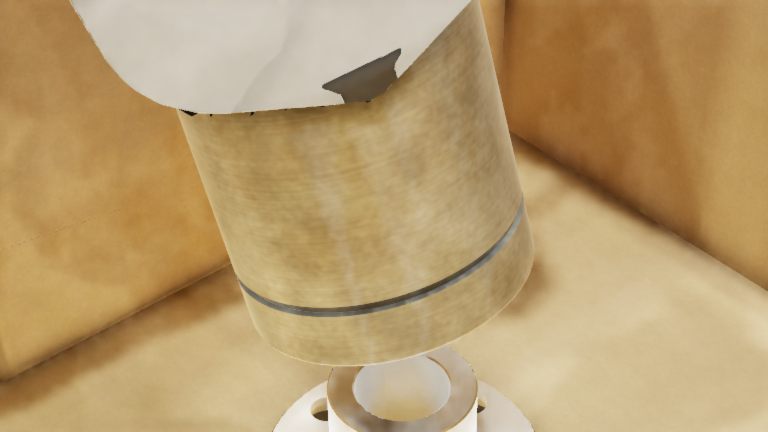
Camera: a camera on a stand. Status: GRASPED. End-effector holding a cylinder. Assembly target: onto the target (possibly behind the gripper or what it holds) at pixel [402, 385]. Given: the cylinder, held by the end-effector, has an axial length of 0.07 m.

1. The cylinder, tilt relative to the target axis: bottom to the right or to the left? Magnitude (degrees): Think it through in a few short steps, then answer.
Bottom at [391, 275]
30 mm back along its center line: [348, 129]
If it were straight, that would be at [388, 134]
The difference has a component of 40.2 px to the left
At about 6.09 px/mm, that's 40.2 / 6.09 = 6.6 mm
Its back end leans asin(6.6 / 30) = 13° that way, so its bottom points to the right
Answer: Right, 13°
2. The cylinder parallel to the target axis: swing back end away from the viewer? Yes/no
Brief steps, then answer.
If it were straight, the cylinder would be seen about 50° from end-on
It's seen about 57° from end-on
Its back end leans 57 - 50 = 7° away from the viewer, so its bottom points toward the viewer
Answer: No
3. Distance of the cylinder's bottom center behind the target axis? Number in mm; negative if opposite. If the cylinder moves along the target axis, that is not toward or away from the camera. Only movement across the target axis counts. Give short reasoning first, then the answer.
Bottom at [391, 275], target at [402, 385]
Gap along the axis ≈ 27.1 mm
Pushed straight on, it lands at [393, 386]
Its miss has a component of 1.1 px toward the viewer
Scale that way ≈ 3.75 px/mm
Offset = 1.1 / 3.75 = 0.3 mm
Answer: -0.3
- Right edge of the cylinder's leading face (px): [534, 246]
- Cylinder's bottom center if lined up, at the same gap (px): [400, 274]
